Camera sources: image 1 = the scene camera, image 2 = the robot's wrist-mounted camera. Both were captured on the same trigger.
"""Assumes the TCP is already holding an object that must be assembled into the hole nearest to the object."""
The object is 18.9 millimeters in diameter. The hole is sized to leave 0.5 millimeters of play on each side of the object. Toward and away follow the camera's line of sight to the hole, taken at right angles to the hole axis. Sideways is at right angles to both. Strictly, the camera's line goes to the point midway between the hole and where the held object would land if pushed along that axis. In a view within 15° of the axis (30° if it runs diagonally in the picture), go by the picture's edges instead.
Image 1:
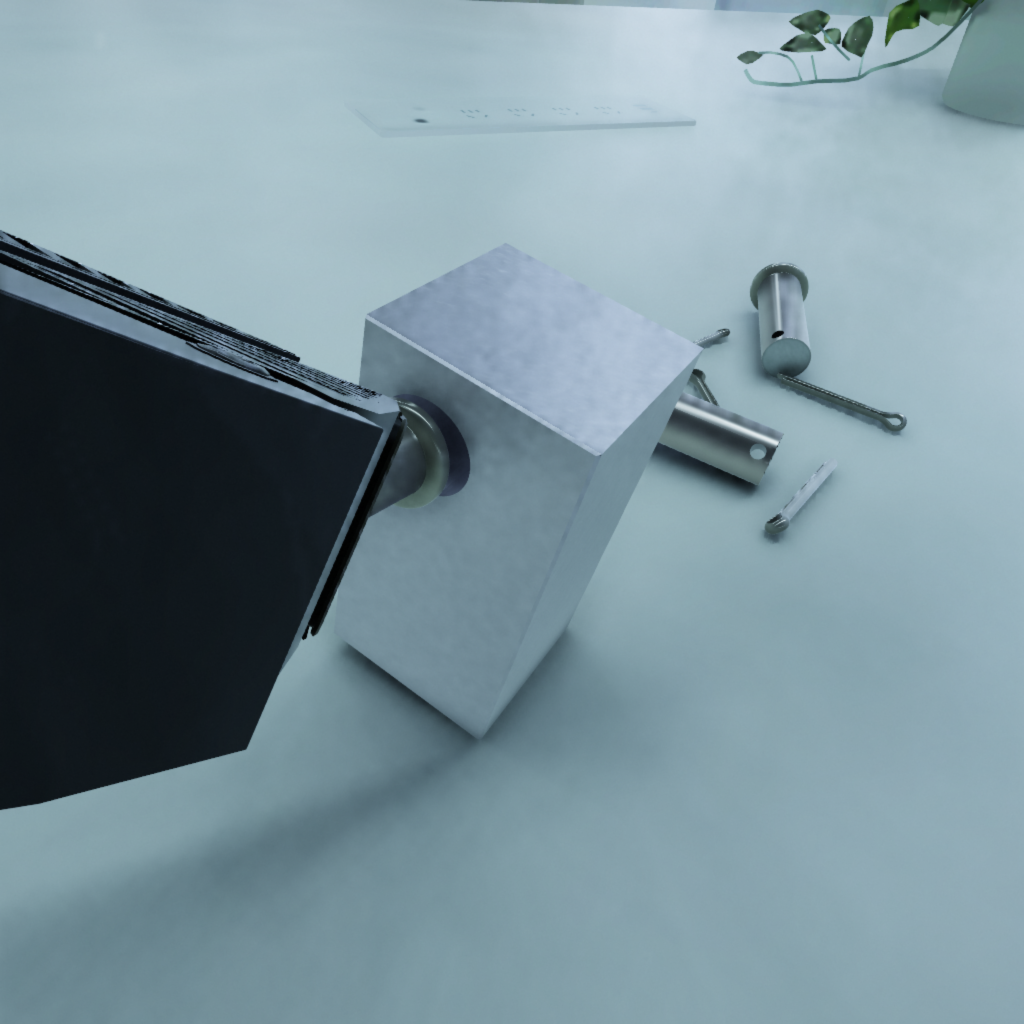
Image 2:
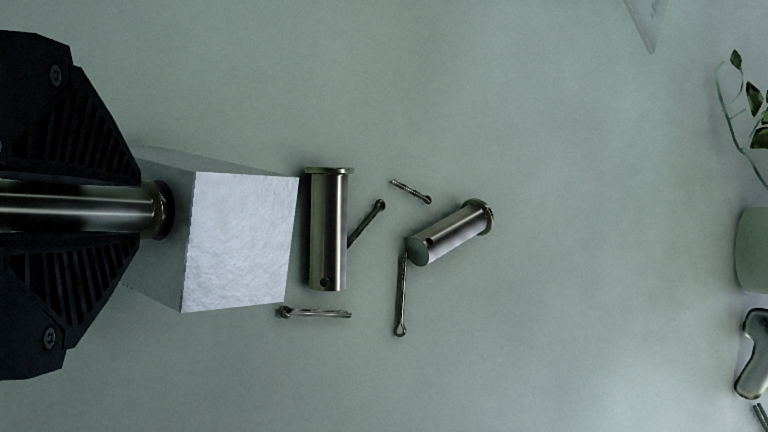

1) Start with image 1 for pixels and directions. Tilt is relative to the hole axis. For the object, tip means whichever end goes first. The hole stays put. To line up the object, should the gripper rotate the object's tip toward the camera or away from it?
Rotate the tip 8° toward the camera.

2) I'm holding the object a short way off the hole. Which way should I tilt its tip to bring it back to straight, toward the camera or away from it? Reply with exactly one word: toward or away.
toward

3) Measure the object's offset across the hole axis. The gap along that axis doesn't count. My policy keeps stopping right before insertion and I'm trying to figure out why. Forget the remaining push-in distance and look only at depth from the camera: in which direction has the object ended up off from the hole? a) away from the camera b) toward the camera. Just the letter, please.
b

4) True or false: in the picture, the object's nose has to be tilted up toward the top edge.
True

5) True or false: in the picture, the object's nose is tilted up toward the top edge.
False

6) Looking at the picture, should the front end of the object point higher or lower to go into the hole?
higher

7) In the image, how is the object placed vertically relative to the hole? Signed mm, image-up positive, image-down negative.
+1.2 mm
